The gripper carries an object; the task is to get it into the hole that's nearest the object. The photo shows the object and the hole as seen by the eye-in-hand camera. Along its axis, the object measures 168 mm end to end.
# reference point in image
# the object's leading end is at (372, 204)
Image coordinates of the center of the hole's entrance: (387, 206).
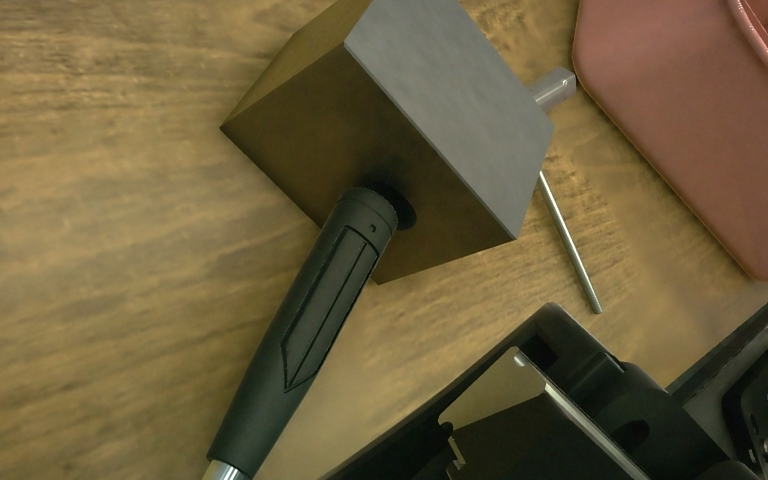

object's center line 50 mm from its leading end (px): (292, 350)
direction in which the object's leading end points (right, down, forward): [0.40, -0.76, 0.52]
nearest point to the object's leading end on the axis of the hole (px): (385, 211)
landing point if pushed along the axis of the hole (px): (375, 199)
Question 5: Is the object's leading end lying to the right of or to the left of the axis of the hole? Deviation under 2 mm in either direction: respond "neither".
left
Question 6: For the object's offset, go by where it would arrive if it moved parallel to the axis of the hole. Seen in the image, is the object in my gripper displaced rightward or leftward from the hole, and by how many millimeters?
Leftward, 4.1 mm
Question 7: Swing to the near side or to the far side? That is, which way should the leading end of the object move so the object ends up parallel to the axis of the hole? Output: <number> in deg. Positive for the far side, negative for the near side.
7
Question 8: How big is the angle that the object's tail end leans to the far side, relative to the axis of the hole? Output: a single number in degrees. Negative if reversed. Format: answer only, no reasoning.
7
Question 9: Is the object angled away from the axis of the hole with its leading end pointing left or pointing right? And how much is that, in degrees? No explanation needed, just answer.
right, 1°
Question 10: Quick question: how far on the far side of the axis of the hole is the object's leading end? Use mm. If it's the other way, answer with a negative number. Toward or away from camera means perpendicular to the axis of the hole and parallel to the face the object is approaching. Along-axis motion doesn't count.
-0.2
